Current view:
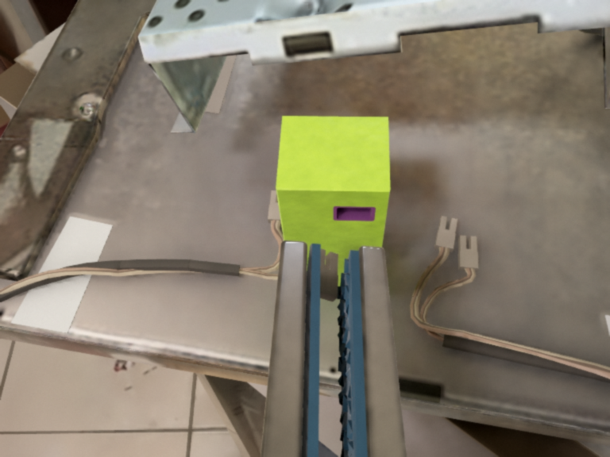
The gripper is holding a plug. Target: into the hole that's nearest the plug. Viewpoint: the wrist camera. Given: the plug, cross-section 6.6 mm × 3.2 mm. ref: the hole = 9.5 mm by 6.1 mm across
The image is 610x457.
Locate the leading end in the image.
(325, 253)
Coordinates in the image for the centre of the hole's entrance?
(354, 213)
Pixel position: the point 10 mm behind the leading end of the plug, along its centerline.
(324, 285)
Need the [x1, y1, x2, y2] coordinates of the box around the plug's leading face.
[312, 246, 338, 259]
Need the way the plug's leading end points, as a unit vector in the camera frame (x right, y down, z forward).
[0.06, -0.82, 0.58]
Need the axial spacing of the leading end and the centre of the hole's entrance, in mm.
12.5 mm
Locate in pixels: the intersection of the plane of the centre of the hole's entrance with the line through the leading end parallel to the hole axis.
(327, 213)
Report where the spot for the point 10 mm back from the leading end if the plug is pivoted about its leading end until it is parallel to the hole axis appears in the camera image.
(324, 287)
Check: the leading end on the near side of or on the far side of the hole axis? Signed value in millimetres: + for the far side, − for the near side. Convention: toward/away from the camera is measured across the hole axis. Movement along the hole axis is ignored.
+0.1
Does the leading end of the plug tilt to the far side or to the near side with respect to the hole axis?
Far side
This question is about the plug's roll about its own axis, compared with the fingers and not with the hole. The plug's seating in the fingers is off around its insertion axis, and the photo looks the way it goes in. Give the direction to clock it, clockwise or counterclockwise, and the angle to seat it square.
counterclockwise, 21°
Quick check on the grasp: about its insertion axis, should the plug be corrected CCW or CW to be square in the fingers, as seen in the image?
CCW
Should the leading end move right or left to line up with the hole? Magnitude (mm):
Right, 7.5 mm
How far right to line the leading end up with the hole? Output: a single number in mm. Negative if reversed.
+7.5
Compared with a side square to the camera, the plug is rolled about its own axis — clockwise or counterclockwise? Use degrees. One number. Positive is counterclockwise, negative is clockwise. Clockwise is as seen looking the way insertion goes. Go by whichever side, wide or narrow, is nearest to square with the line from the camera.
-27
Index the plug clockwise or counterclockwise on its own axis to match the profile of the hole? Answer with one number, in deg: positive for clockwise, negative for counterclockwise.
-29
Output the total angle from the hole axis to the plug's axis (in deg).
5°
